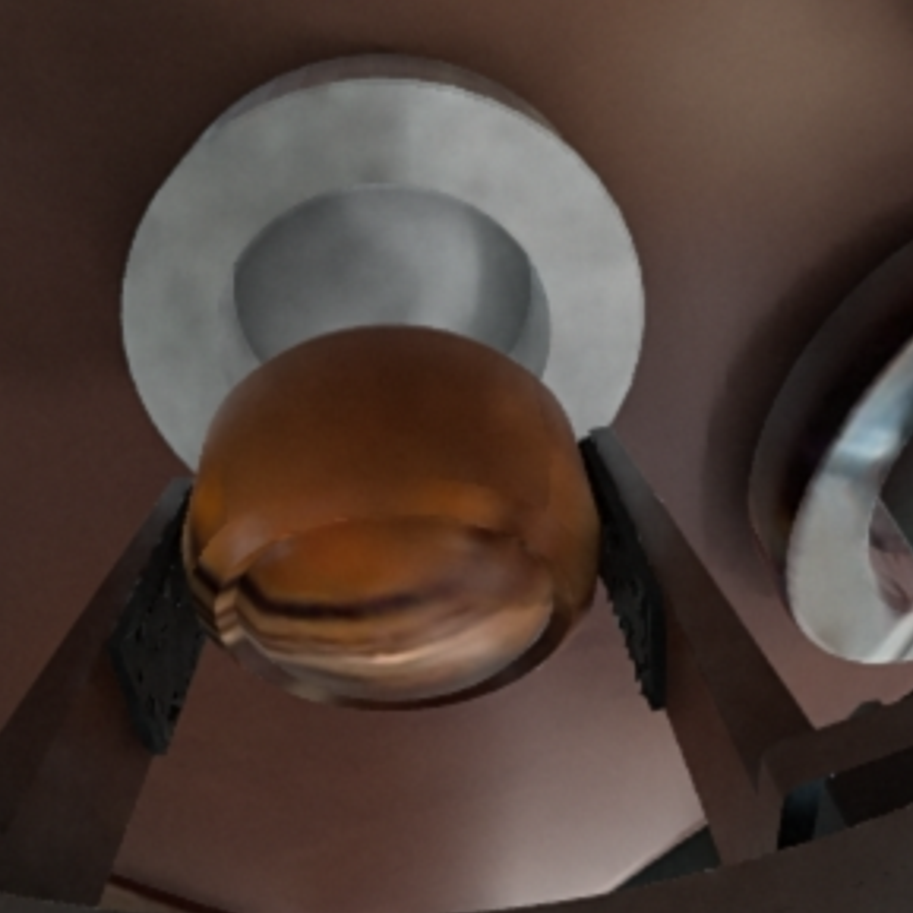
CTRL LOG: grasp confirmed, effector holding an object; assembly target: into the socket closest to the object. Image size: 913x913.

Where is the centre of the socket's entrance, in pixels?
x=383, y=344
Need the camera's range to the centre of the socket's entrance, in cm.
18.5 cm
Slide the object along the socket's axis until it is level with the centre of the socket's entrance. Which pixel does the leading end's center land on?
x=387, y=375
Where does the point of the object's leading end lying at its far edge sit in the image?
x=393, y=564
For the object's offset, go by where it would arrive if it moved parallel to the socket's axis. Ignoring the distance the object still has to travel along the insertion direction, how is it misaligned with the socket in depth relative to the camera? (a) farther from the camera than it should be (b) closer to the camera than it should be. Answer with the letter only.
a
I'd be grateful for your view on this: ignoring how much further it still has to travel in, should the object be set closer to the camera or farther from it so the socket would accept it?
closer
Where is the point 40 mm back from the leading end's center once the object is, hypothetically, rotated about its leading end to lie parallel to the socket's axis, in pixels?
x=395, y=611
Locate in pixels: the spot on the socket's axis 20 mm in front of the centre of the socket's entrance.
x=384, y=392
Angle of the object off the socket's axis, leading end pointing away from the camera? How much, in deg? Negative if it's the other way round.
-9
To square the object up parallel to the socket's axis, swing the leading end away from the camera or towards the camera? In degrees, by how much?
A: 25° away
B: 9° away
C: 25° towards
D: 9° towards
B
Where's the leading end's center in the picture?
x=390, y=458
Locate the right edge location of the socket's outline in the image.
x=551, y=337
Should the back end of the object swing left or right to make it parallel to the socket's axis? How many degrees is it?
0°
